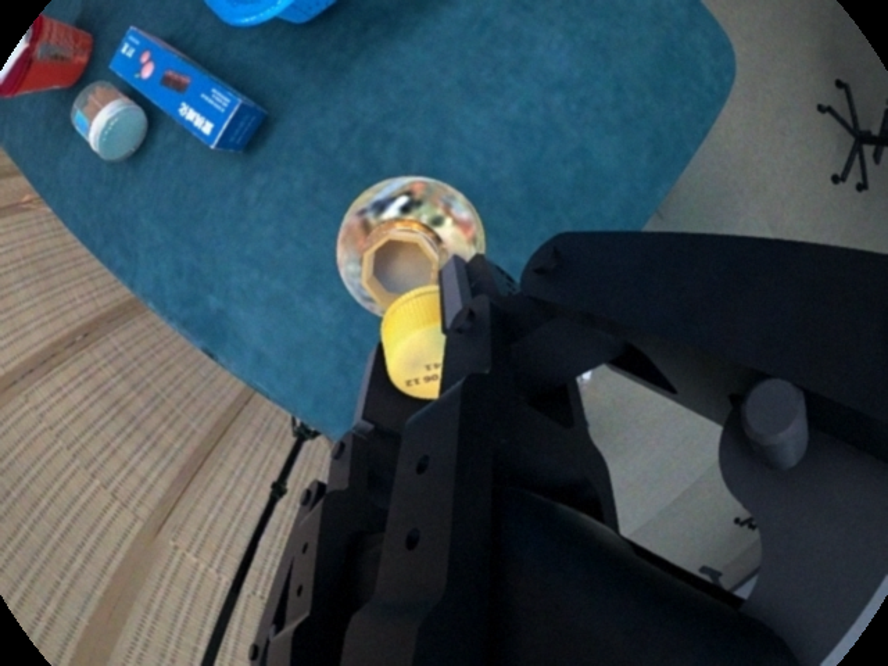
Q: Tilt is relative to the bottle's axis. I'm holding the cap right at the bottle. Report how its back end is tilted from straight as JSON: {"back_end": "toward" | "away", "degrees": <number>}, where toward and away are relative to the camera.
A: {"back_end": "away", "degrees": 16}

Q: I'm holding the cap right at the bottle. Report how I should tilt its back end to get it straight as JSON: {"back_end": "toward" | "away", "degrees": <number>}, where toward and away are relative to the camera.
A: {"back_end": "toward", "degrees": 16}

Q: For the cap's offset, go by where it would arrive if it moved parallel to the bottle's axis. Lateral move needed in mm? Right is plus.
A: -13.2 mm

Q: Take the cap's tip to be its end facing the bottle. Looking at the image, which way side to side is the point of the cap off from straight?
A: Left

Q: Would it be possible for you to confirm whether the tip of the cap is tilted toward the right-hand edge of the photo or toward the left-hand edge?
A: It is tilted toward the left-hand edge.

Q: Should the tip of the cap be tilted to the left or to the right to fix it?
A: The tip should be tilted to the right.

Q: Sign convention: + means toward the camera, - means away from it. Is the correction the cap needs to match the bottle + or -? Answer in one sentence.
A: The correction is +.

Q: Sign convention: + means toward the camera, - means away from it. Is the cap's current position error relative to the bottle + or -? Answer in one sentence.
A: The error is -.
